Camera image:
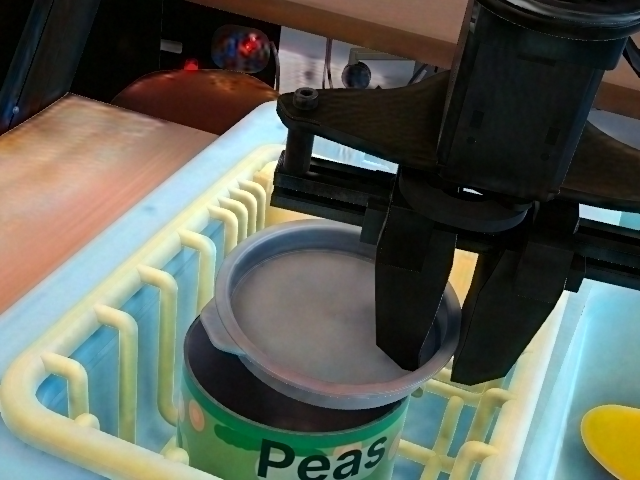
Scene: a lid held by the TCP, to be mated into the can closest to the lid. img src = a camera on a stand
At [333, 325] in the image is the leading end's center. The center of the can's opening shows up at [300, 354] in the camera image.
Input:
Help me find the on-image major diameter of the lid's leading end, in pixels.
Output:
218 px

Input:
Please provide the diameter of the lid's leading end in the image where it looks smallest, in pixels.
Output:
152 px

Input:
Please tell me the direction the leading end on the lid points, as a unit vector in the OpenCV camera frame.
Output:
[-0.15, 0.75, 0.64]

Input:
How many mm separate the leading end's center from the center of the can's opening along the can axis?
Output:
10 mm

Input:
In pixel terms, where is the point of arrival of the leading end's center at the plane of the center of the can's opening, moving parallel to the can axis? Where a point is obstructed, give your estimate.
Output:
[328, 355]

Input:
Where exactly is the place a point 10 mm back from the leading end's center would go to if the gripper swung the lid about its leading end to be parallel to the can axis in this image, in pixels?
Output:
[339, 295]

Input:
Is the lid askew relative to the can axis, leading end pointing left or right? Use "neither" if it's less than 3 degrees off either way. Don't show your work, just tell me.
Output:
neither

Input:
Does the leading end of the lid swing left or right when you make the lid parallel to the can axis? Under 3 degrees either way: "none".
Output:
none

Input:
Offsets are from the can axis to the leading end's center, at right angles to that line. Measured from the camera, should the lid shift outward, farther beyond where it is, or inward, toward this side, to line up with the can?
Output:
Inward

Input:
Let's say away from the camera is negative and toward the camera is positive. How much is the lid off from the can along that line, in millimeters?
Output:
-2 mm

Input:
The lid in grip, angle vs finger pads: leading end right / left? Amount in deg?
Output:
left, 1 degree

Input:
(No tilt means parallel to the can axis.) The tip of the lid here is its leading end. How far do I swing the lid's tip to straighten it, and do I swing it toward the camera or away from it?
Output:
9°, toward the camera

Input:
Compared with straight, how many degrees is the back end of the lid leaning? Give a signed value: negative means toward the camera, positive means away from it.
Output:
-9°

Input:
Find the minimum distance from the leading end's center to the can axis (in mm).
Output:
8 mm
